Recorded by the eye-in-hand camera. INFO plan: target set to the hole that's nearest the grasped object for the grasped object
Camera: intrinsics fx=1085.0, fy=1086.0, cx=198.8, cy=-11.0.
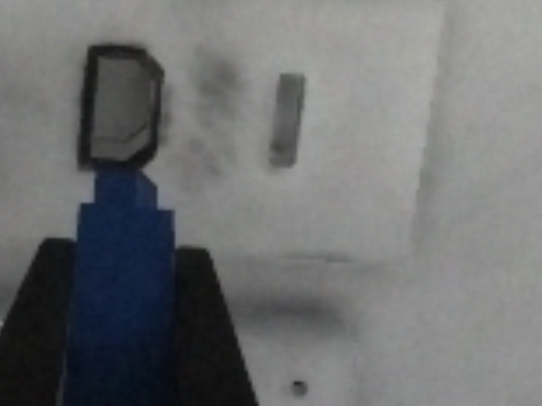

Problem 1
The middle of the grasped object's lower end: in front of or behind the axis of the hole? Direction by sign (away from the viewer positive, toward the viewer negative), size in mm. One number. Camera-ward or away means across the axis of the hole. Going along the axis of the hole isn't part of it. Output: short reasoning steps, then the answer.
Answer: Leading end at (122,216), hole at (123,110)
Gap along the axis ≈ 37.0 mm
Pushed straight in, it lands at (122,126)
Its miss has a component of 15.4 px away from the viewer
Scale that way ≈ 5.53 px/mm
Offset = 15.4 / 5.53 = 2.8 mm
=> +2.8

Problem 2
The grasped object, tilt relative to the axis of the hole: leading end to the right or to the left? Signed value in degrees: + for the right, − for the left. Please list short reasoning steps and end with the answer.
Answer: Leading end at (122,216)
20 mm back along its center line: (117,322)
If it were straight, that would be at (122,285)
The difference has a component of 5.2 px to the left
At about 8.23 px/mm, that's 5.2 / 8.23 = 0.6 mm
Its back end leans asin(0.6 / 20) = 2° that way, so its leading end points to the right
=> +2

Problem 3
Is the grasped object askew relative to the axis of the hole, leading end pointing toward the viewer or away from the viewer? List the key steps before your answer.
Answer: If it were straight, the grasped object would be seen about 24° from end-on
It's seen about 40° from end-on
Its back end leans 40 - 24 = 16° away from the viewer, so its leading end points toward the viewer
=> toward
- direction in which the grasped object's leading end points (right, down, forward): [-0.03, -0.47, 0.88]
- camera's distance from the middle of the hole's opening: 18.8 cm
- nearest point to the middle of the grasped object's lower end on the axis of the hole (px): (123,197)
